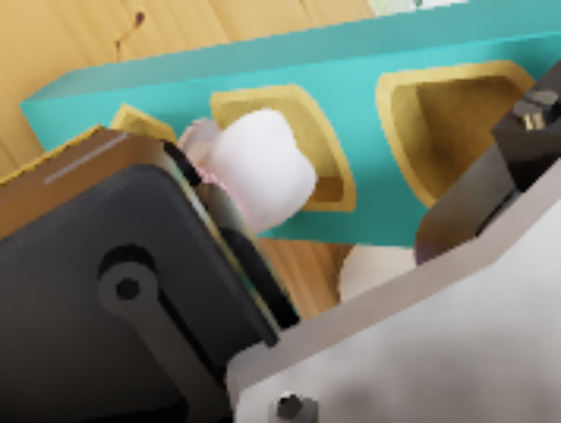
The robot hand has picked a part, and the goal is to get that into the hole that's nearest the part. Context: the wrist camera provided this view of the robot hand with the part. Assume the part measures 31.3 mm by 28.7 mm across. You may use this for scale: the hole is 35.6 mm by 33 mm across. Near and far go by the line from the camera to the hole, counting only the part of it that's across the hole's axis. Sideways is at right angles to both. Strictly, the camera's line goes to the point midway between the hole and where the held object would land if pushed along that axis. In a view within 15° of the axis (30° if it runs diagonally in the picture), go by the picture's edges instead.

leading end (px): (262, 147)
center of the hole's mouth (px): (280, 151)
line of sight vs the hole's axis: 52°
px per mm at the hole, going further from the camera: 2.3
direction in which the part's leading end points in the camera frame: [0.58, -0.55, 0.60]
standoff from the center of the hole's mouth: 0.005 m
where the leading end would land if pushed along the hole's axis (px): (273, 137)
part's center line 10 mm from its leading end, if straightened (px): (240, 168)
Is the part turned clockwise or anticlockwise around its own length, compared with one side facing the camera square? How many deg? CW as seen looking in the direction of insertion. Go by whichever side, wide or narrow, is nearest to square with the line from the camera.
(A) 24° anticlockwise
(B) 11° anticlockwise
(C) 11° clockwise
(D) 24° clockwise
D
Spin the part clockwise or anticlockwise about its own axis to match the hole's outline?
clockwise
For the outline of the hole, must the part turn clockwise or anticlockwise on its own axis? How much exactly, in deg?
5° clockwise
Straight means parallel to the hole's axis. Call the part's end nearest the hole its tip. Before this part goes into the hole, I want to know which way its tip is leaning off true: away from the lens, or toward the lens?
Toward the lens
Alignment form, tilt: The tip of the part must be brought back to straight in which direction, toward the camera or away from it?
The tip must be brought back 5° away from the camera.
